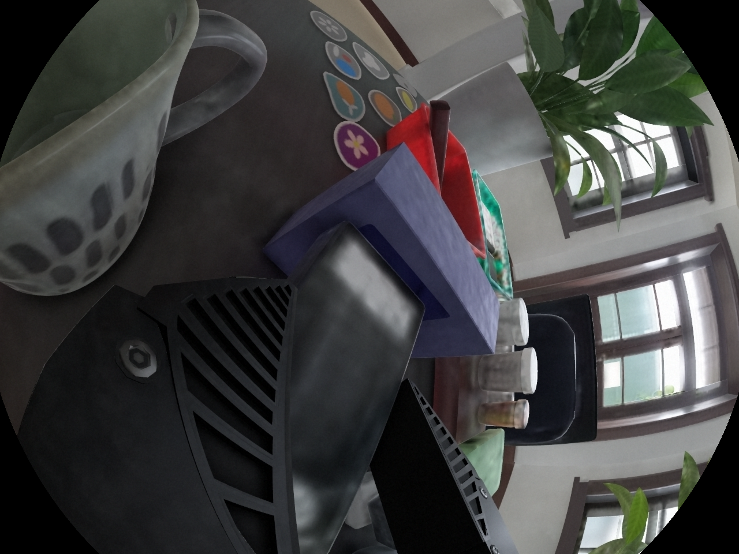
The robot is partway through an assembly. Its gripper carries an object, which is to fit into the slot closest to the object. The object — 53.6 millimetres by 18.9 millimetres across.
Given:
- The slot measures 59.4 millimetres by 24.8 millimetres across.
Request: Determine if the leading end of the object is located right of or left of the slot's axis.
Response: left

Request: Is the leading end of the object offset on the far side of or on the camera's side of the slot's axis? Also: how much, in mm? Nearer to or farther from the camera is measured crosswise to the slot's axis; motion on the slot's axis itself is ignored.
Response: camera's side, 3.6 mm

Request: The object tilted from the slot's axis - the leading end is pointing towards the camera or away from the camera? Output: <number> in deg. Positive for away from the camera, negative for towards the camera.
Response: +1

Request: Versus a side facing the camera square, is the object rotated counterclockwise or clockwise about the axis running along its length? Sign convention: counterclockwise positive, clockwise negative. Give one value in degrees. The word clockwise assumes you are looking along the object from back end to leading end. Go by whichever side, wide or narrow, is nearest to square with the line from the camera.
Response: -34

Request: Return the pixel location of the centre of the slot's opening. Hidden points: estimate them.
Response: [396, 280]

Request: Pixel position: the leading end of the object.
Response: [377, 270]

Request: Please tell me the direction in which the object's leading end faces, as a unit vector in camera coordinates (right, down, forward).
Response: [0.36, -0.71, 0.60]

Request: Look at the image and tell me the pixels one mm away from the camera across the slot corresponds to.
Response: 1.4

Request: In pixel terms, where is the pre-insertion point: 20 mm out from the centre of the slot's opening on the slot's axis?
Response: [381, 318]

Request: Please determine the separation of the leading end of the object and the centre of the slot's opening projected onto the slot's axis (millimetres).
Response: 1.8 mm

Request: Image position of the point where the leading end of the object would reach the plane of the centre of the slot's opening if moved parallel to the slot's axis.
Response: [378, 267]

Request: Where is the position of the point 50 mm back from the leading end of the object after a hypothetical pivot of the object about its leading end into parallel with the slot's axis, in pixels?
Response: [325, 378]
